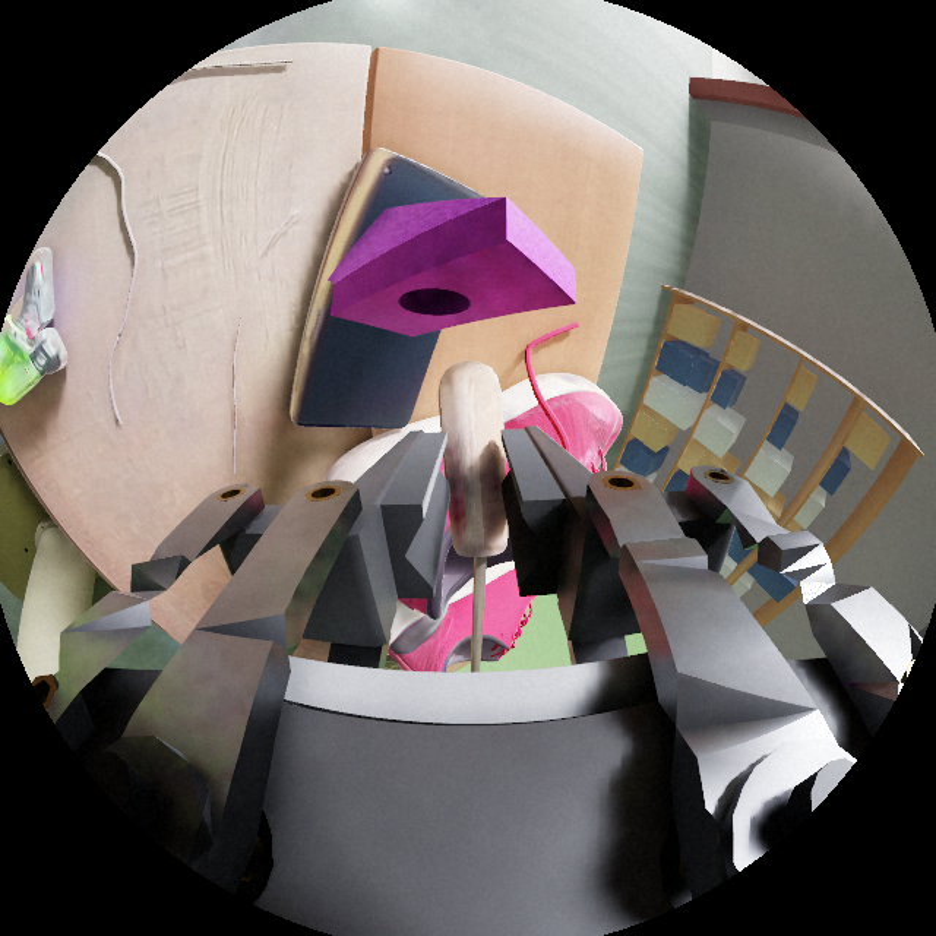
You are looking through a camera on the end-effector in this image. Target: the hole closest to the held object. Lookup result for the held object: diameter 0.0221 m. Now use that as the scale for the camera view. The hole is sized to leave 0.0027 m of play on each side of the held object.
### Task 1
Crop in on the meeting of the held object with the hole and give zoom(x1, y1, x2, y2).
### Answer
zoom(250, 230, 610, 590)
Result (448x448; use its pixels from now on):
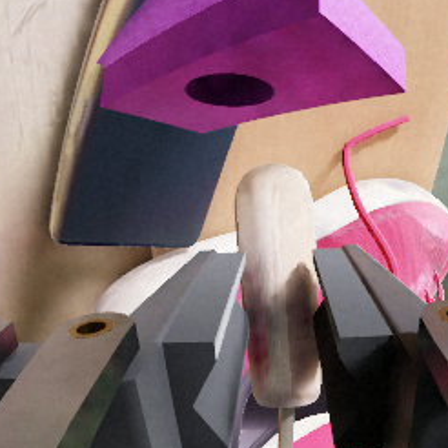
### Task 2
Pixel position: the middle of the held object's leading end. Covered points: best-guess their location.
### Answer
(270, 167)
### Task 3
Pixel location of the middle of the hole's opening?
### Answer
(229, 91)
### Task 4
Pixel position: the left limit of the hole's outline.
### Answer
(184, 91)
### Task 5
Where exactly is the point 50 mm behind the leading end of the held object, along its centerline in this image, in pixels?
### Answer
(283, 340)
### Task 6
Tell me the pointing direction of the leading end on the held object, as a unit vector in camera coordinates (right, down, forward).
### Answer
[-0.07, -1.00, -0.02]
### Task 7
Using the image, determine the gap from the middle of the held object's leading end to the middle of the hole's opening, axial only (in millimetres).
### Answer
24.7 mm
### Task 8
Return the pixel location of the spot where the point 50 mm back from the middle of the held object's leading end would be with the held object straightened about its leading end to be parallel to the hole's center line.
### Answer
(264, 338)
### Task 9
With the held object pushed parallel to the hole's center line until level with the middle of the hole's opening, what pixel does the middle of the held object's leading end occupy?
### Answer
(273, 89)
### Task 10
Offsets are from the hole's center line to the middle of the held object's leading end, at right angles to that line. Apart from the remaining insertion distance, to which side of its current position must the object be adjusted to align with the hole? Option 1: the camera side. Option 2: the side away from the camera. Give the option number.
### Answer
2
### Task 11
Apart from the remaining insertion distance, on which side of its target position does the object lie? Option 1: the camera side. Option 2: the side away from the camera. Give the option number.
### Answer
1
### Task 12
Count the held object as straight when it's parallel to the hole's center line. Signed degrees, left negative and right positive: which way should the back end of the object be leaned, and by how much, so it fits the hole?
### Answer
-6°
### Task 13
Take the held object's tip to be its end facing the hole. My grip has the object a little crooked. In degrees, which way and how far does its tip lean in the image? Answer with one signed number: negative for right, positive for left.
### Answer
6°
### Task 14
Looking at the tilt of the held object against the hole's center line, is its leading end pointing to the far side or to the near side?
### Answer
Far side
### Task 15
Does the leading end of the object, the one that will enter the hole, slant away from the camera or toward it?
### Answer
away
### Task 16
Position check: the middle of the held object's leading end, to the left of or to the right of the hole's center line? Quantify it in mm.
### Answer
Right, 13.3 mm
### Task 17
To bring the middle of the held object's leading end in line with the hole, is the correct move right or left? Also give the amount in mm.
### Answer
Left, 13.3 mm
